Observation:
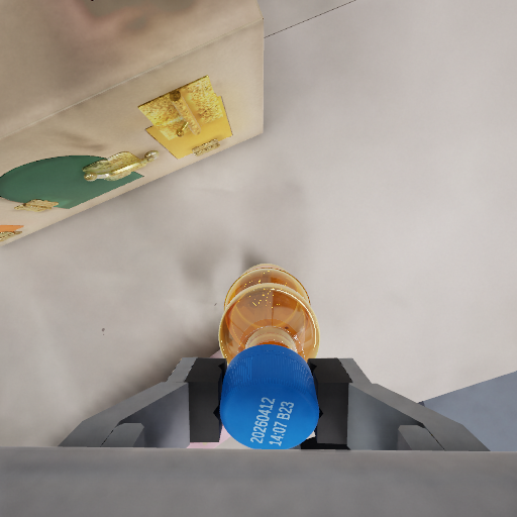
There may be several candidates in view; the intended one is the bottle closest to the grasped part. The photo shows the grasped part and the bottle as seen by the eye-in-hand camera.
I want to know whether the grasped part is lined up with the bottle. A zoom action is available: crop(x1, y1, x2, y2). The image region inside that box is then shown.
crop(180, 240, 430, 490)
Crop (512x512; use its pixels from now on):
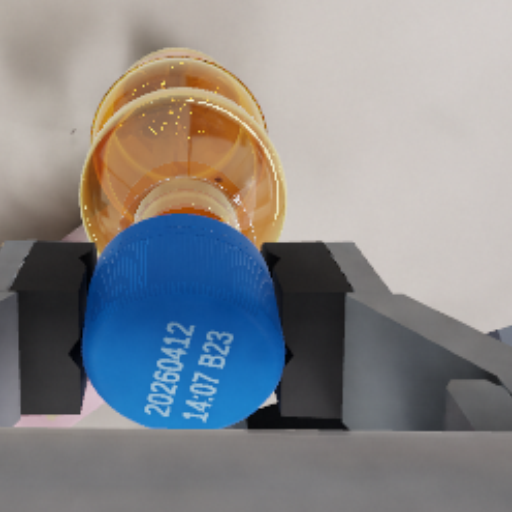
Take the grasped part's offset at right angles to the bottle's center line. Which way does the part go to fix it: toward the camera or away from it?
Away from the camera, 11.4 mm.
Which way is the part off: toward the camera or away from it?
Toward the camera, 11.4 mm.
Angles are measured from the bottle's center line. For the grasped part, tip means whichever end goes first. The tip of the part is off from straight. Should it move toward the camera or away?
away
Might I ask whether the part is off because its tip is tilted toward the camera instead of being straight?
Yes
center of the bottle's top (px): (186, 251)
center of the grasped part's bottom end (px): (181, 285)
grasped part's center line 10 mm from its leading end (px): (182, 340)
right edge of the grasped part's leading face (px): (269, 282)
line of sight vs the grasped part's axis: 44 degrees
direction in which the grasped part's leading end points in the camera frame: [0.02, -0.32, 0.95]
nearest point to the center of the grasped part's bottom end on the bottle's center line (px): (193, 352)
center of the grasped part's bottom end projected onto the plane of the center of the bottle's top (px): (177, 202)
